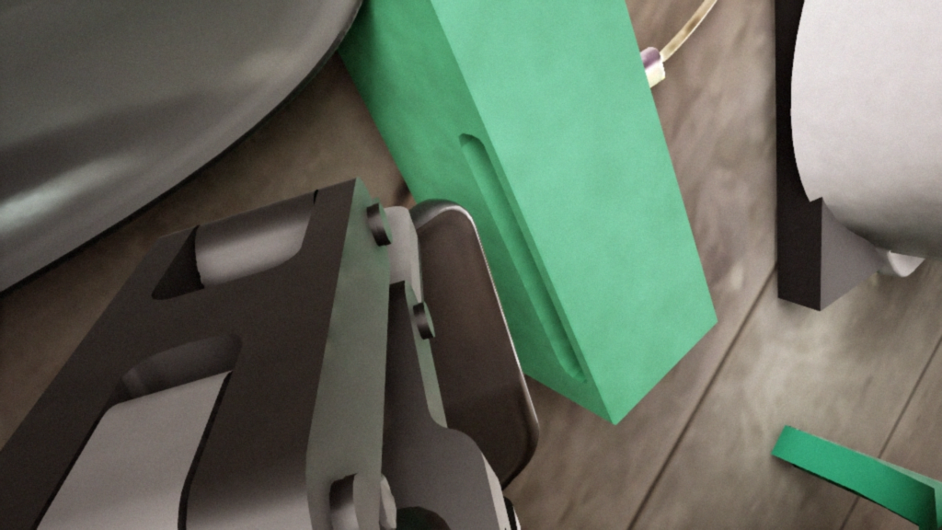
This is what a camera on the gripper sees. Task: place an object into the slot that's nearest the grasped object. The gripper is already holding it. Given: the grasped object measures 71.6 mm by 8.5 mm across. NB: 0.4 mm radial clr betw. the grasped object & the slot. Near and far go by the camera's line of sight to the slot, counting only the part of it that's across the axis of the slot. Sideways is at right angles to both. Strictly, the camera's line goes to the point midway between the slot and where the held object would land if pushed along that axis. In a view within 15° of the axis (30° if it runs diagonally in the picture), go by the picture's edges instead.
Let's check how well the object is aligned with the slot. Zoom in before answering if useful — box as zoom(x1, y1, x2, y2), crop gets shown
zoom(280, 20, 790, 530)
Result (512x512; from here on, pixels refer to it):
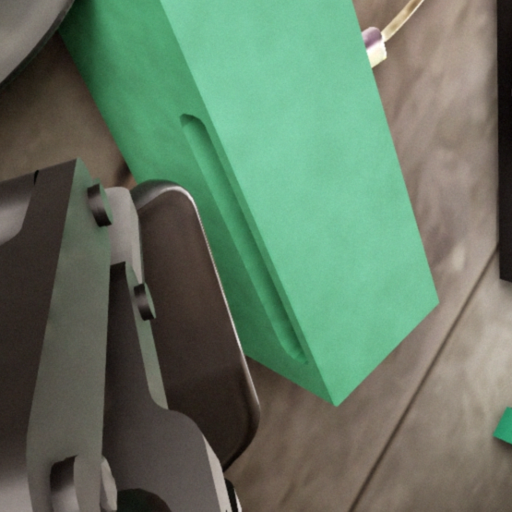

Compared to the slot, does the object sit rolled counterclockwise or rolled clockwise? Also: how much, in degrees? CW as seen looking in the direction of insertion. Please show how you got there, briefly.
Across its leading end, its midline runs from (181, 181) to (255, 410)
Matched to the slot, that would run from (181, 181) to (255, 410)
So it's rolled about 0°
Answer: 0°

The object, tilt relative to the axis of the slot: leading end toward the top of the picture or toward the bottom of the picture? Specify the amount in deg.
0°

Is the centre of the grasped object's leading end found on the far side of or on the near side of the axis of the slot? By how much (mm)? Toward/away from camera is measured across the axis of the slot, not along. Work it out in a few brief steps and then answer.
Leading end at (221, 305), slot at (248, 251)
Gap along the axis ≈ 12.0 mm
Pushed straight in, it lands at (258, 272)
Its miss has a component of 6.9 px to the far side
Scale that way ≈ 1.71 px/mm
Offset = 6.9 / 1.71 = 4.0 mm
Answer: 4.0 mm to the far side

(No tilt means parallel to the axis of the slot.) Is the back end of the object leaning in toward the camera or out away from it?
toward

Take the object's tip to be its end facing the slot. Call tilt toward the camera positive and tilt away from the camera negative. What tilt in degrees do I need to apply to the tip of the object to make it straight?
+13°
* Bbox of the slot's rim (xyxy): [183, 113, 304, 364]
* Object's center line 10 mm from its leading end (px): (191, 331)
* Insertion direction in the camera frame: [0.72, -0.60, 0.34]
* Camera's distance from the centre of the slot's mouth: 17.6 cm
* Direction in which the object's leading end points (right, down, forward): [0.66, -0.52, 0.54]
